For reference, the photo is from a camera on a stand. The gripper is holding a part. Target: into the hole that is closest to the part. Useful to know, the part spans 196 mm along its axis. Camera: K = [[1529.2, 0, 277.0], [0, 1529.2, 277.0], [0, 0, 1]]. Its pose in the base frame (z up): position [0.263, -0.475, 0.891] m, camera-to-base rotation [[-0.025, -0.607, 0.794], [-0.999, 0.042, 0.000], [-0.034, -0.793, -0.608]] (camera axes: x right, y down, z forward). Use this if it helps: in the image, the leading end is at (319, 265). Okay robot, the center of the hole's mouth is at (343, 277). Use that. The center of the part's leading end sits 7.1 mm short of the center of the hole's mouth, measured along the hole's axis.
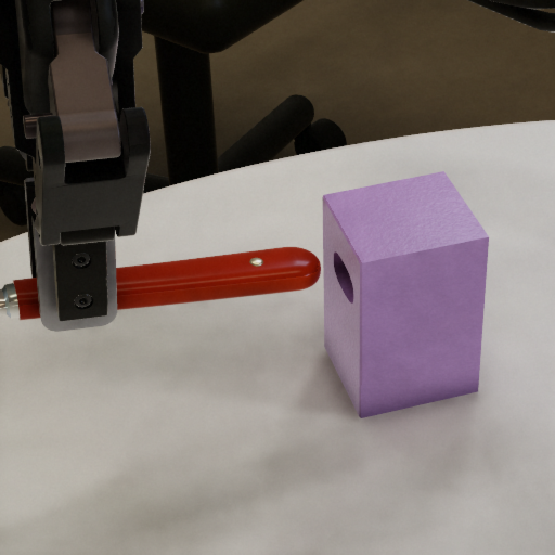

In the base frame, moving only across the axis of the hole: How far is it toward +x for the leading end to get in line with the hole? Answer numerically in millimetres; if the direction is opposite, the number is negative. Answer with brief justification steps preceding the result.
Move toward the bottom of the picture ≈ 5.1 mm, along [-0.60, -0.16, -0.78]
Move further from the camera ≈ 2.0 mm, along [0.76, 0.20, -0.62]
x: 5.1 × -0.6 + 2.0 × 0.76 = -1.5 mm
Answer: -1.5
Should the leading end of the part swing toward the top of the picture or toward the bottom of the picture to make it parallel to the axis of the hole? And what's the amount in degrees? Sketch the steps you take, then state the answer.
Leading end at (319, 265)
50 mm back along its center line: (158, 288)
If it were straight, that would be at (159, 298)
The difference has a component of 9.8 px toward the top of the picture
At about 3.37 px/mm, that's 9.8 / 3.37 = 2.9 mm
Its rear end leans asin(2.9 / 50) = 3° that way, so its leading end points toward the bottom of the picture
Answer: 3° up
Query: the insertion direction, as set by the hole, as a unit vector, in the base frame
[0.26, -0.97, 0.00]
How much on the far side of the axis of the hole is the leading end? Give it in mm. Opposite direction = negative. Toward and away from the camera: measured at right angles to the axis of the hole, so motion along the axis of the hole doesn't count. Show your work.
Leading end at (319, 265), hole at (343, 277)
Gap along the axis ≈ 7.1 mm
Pushed straight in, it lands at (341, 260)
Its miss has a component of 1.6 px nearer to the camera
Scale that way ≈ 0.81 px/mm
Offset = 1.6 / 0.81 = 2.0 mm
Answer: -2.0
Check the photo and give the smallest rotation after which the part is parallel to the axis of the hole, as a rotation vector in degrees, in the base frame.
[-4, -1, 1]
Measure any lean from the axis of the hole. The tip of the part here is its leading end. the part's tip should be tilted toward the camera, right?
yes
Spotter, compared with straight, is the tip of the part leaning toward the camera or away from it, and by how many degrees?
Away from the camera, 2°
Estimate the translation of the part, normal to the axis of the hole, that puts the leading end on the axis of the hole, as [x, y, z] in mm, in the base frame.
[-1.6, -0.4, -5.3]
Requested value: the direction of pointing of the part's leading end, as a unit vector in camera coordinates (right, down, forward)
[0.96, -0.14, 0.24]
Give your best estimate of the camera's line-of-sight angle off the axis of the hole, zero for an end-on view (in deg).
76
